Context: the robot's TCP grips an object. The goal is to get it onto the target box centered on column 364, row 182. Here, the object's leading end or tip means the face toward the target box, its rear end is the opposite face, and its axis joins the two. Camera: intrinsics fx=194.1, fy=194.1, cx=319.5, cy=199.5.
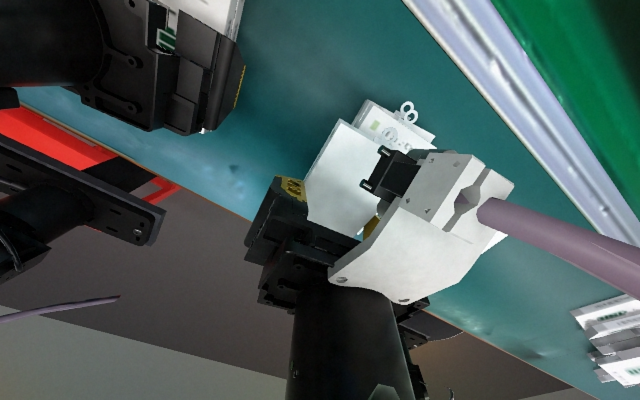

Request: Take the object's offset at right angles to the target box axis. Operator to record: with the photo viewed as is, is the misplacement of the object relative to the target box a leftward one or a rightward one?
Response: Leftward
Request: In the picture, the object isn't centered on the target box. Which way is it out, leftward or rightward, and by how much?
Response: Leftward, 31.2 mm
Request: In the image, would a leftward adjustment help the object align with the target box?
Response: No
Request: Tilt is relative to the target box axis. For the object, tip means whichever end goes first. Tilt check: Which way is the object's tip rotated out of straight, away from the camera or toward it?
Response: The tip is rotated 5.1° toward the camera.
